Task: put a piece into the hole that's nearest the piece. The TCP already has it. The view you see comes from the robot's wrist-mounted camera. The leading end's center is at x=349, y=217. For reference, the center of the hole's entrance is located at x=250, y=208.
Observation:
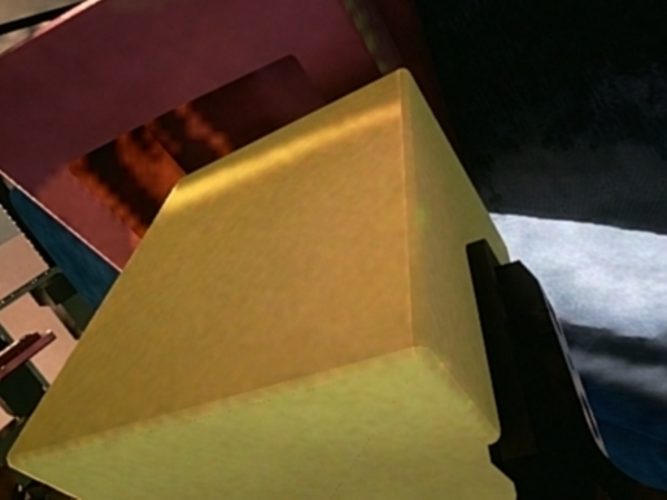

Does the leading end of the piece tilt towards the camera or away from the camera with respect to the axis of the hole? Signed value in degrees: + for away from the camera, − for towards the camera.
-1
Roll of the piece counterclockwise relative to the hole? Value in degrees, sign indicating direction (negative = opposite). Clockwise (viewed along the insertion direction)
+2
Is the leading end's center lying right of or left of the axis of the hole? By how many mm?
29.2 mm right
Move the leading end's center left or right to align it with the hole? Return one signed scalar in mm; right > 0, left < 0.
-29.2
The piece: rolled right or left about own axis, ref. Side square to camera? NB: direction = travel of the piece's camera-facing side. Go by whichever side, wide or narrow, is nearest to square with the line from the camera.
left
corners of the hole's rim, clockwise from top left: x=56, y=167, x=291, y=50, x=415, y=243, x=222, y=315
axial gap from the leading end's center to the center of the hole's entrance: 2.5 mm
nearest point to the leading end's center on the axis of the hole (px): x=249, y=214
